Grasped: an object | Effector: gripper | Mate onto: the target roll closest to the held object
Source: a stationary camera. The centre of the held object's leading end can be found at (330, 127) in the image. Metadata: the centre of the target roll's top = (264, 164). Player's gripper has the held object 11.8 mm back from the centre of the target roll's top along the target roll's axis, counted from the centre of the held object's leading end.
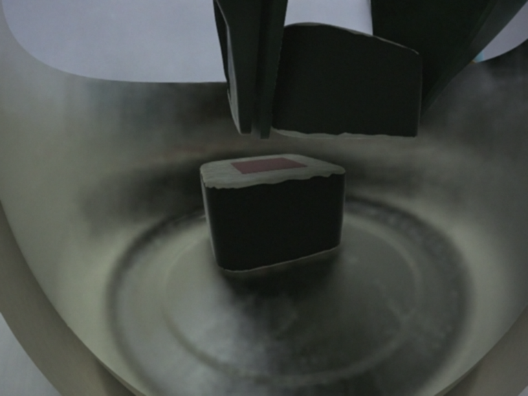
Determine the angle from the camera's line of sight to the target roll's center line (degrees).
80°
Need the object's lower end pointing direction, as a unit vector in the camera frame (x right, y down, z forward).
[0.01, 0.91, 0.41]
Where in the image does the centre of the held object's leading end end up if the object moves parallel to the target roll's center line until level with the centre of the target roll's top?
(330, 166)
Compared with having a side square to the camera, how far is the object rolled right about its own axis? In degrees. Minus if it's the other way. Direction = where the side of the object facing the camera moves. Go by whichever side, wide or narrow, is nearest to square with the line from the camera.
31
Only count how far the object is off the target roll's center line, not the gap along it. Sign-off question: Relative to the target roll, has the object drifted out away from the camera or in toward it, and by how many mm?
In toward the camera, 5.7 mm
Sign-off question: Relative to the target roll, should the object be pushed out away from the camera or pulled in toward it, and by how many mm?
Out away from the camera, 5.7 mm
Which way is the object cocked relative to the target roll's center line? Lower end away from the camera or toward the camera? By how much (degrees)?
Away, 5°
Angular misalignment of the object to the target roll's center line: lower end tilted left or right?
Left
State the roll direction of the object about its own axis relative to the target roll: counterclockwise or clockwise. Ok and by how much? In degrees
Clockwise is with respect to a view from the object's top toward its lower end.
Clockwise, 4°
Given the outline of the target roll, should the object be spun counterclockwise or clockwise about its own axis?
Counterclockwise
